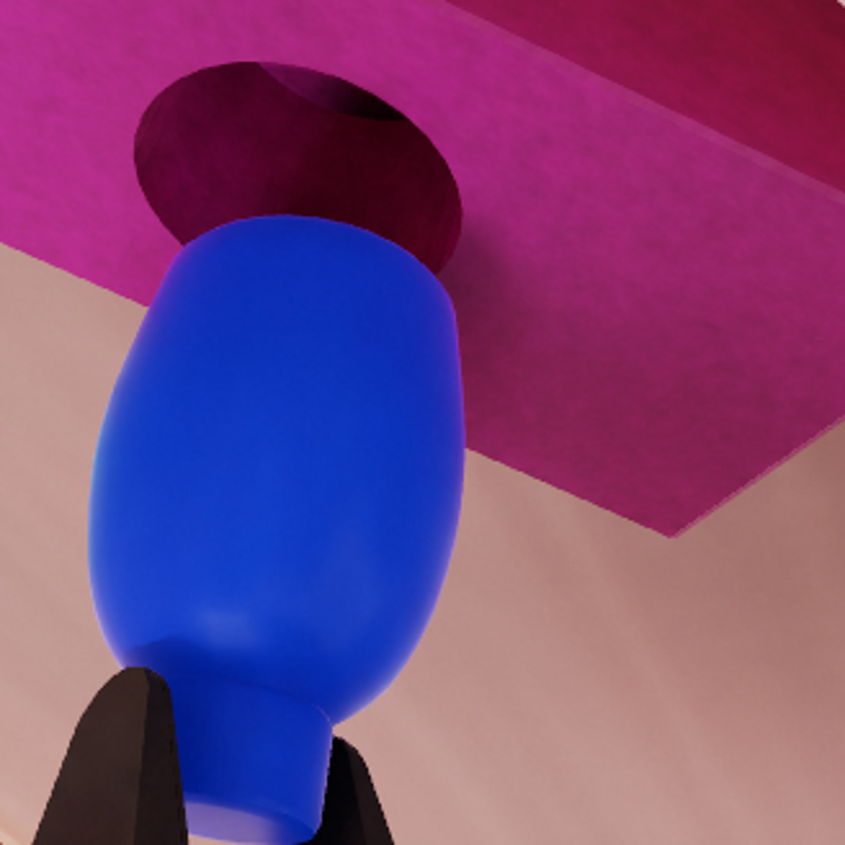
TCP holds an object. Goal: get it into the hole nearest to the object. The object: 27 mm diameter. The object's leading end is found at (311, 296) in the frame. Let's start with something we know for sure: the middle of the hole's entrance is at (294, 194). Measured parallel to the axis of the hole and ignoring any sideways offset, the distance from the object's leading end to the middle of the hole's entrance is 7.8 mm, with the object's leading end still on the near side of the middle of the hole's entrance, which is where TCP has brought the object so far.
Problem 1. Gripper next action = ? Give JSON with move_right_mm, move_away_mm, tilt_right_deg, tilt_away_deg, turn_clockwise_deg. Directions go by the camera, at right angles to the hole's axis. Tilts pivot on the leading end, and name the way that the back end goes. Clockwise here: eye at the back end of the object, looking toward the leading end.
{"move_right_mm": -4.0, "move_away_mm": -2.0, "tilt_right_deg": -7, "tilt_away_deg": -4, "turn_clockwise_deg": 0}
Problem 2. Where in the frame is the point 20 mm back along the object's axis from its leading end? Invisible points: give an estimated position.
(269, 525)
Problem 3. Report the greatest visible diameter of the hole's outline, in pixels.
340
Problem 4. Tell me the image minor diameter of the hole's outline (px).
227
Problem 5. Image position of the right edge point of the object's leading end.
(451, 329)
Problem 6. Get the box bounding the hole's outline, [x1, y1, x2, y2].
[134, 62, 461, 306]
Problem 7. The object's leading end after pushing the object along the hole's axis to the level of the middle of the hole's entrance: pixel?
(335, 225)
